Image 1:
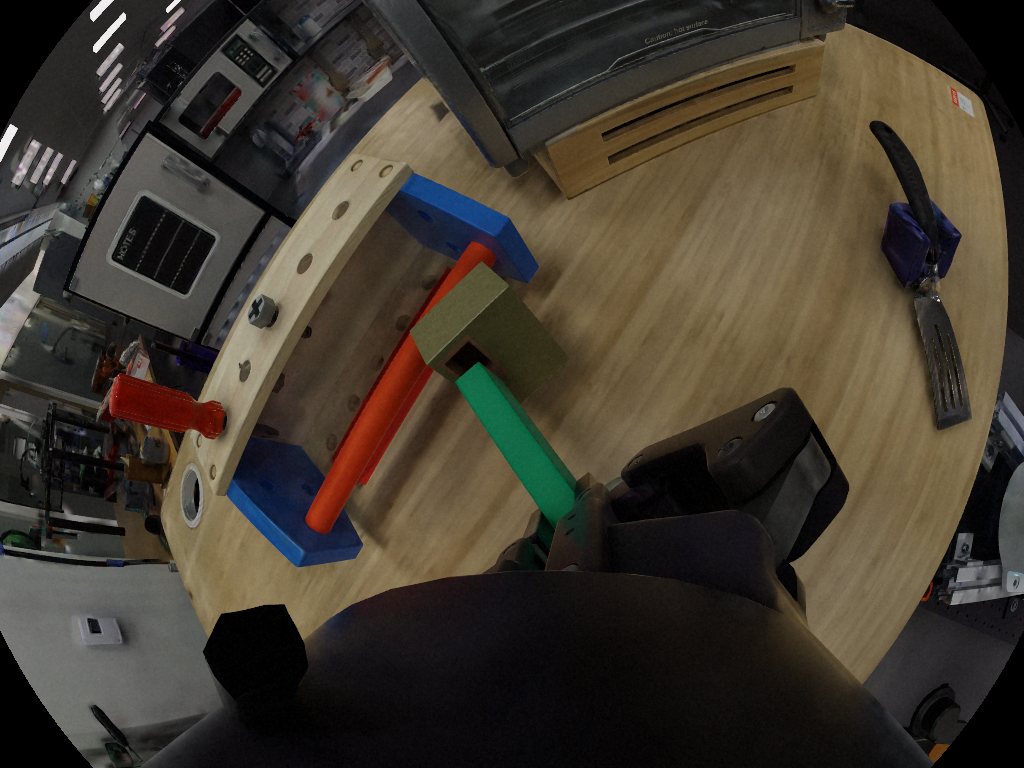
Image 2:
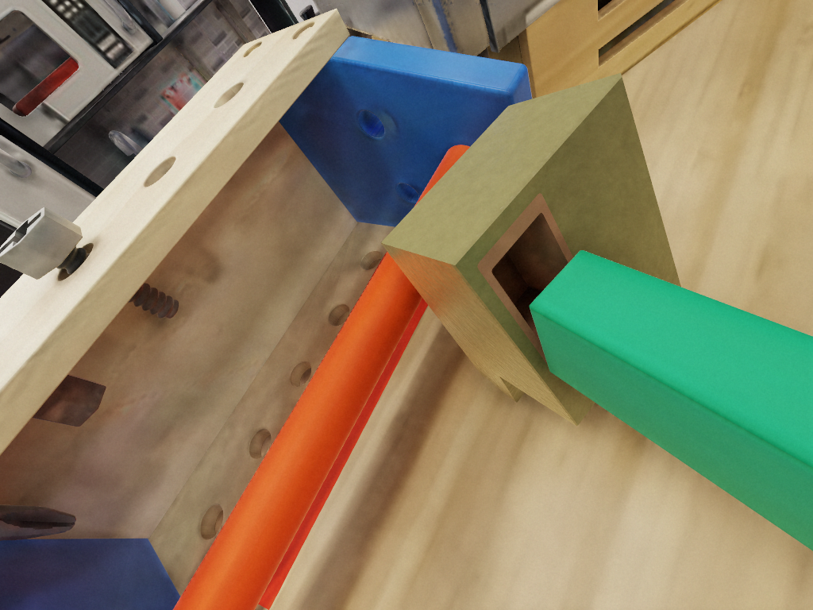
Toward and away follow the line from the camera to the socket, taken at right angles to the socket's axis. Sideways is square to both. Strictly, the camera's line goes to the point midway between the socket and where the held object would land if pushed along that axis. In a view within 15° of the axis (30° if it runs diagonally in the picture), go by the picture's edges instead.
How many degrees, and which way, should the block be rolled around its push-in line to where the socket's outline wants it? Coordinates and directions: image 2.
2.2° counterclockwise.

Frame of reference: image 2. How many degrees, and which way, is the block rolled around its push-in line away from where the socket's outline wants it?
2.2° clockwise.

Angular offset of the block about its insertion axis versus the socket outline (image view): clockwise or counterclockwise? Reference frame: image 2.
clockwise

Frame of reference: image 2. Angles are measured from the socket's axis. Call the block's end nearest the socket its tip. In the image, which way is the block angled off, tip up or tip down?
Tip up

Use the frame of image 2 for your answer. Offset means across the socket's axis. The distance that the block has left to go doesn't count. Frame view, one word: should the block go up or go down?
up

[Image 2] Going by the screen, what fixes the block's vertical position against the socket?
Bring it higher

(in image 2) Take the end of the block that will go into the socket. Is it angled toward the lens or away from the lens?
Toward the lens

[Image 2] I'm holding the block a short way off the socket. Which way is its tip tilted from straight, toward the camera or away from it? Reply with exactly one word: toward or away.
toward

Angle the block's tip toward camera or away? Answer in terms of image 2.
away

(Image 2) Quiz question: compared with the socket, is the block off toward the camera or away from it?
Away from it

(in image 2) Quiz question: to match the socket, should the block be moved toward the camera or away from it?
Toward it
